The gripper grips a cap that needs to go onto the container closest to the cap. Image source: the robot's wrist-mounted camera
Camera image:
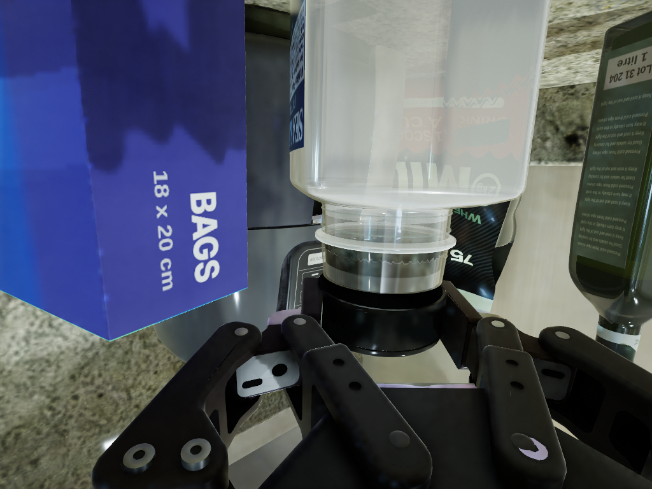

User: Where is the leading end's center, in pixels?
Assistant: [380, 283]

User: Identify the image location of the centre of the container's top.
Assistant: [381, 274]

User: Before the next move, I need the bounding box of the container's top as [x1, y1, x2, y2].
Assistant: [323, 260, 442, 294]

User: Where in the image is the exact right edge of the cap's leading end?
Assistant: [446, 289]

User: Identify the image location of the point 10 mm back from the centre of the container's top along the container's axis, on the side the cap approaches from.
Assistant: [380, 297]

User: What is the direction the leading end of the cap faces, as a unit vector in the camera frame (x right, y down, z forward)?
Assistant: [0.04, -0.96, -0.26]

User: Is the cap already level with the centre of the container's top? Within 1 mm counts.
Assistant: no

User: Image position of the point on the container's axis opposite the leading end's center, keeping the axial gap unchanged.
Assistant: [380, 286]

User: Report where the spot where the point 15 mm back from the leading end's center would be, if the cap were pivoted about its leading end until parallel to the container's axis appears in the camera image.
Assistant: [378, 316]

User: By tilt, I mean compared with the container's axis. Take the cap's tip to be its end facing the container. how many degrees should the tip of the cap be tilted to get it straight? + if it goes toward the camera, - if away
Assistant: -3°

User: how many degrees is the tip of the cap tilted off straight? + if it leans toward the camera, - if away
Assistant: +3°

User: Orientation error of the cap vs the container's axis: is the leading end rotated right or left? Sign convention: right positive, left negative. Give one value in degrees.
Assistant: 1

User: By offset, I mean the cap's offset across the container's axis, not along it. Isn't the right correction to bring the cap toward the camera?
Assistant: Yes

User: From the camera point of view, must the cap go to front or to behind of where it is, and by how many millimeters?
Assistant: To front, 3.9 mm
